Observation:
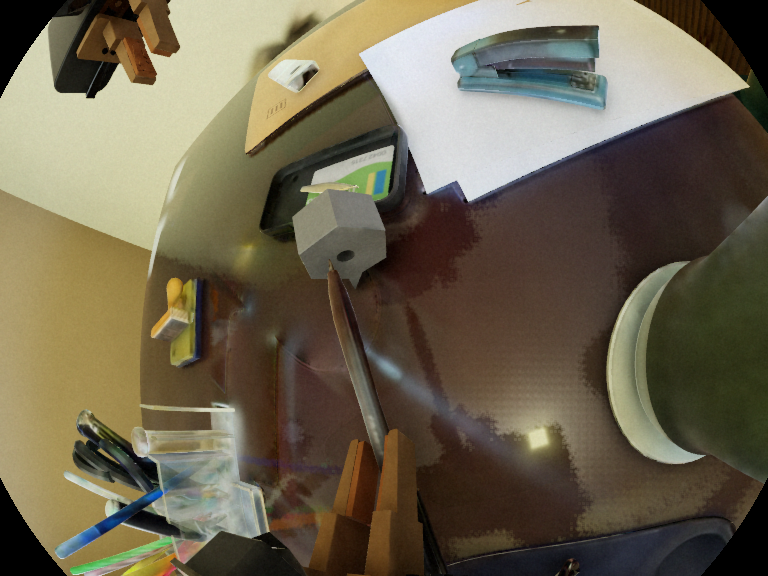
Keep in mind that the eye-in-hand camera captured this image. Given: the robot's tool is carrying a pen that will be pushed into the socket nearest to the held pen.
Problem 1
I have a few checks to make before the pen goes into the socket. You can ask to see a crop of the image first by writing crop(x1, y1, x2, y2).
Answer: crop(260, 250, 360, 350)
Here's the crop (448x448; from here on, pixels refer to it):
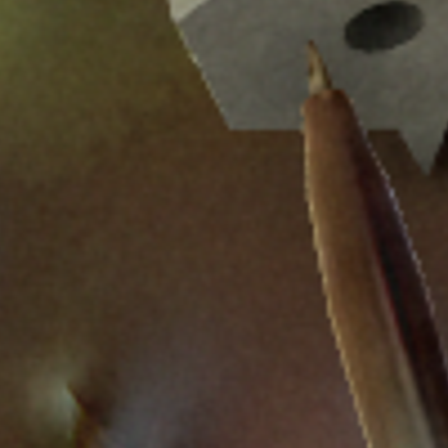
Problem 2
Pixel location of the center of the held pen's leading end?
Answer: [309, 42]
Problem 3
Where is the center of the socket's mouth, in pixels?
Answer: [384, 27]
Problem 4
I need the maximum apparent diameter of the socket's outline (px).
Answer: 85
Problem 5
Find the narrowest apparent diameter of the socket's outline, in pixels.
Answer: 47
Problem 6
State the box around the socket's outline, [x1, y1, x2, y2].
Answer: [342, 1, 425, 51]
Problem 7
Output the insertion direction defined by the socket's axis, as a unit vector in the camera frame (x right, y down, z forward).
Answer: [-0.30, -0.85, 0.43]
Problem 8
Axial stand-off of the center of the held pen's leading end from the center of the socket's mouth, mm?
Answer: 2 mm
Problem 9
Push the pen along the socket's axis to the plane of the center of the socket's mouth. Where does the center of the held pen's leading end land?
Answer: [306, 27]
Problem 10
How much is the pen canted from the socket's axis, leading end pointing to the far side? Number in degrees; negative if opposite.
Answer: -1
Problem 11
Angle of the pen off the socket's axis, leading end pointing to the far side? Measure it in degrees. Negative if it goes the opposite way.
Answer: -1
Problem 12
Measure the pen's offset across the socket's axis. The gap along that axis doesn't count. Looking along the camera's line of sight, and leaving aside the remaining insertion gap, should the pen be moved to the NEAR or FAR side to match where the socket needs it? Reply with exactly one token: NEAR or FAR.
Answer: FAR
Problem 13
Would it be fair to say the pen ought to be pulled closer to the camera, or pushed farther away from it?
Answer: pushed
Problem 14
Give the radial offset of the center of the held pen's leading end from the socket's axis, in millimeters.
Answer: 10
